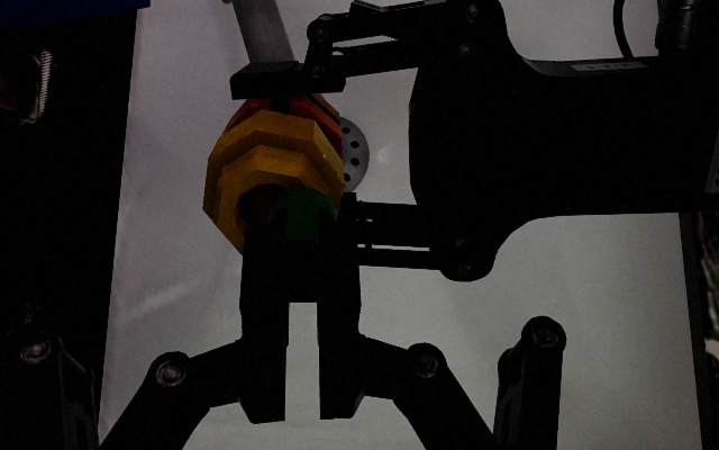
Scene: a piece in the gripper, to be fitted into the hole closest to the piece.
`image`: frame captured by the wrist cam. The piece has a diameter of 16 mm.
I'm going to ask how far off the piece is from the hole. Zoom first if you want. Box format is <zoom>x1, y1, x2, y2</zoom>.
<zoom>200, 100, 420, 320</zoom>
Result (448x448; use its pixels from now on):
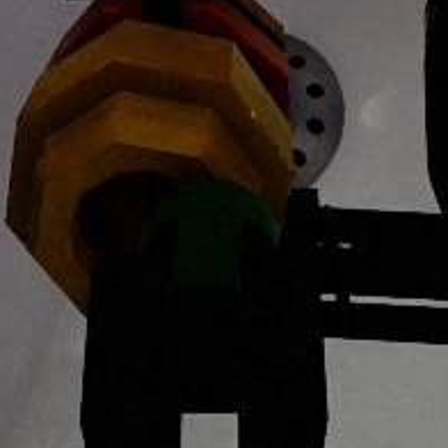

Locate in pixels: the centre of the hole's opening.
(141, 240)

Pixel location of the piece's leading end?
(211, 231)

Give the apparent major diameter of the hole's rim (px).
148 px

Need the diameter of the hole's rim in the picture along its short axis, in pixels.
129 px

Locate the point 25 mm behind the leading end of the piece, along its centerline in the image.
(207, 340)

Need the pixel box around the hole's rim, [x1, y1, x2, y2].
[66, 173, 214, 303]

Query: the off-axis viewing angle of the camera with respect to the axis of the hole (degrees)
28°

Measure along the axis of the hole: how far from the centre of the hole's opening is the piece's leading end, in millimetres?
0.3 mm

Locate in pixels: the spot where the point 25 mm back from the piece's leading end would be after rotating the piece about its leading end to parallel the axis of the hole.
(203, 341)

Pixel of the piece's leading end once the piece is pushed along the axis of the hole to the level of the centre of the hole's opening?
(211, 229)

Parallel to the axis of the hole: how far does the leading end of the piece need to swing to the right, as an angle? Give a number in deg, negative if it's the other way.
1

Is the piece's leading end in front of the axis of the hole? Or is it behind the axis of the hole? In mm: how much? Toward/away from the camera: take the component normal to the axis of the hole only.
in front, 2.7 mm

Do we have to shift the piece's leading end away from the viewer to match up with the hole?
yes
